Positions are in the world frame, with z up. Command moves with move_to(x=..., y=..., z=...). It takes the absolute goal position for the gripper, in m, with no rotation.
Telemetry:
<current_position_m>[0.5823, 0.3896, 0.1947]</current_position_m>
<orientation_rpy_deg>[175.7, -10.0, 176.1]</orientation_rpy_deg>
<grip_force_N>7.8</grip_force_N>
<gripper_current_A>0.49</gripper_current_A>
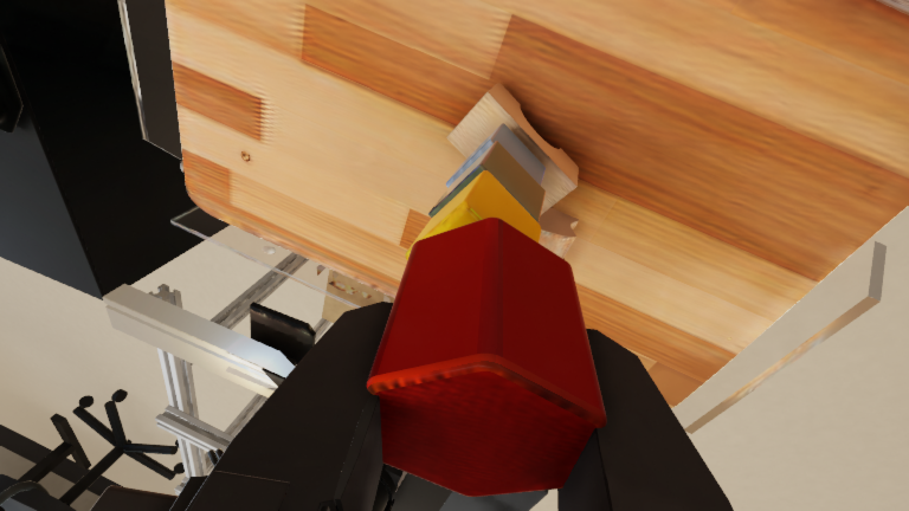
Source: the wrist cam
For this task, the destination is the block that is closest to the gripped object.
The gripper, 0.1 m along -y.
move_to(x=0.5823, y=0.2896, z=0.1947)
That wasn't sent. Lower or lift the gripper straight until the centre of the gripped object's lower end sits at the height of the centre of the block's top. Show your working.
Now at [0.5823, 0.3896, 0.1947]
Move by [0.0000, 0.0000, -0.0165]
x: 0.5823 + 0.0000 = 0.5823
y: 0.3896 + 0.0000 = 0.3896
z: 0.1947 - 0.0165 = 0.1782
Final answer: move_to(x=0.5823, y=0.3896, z=0.1782)
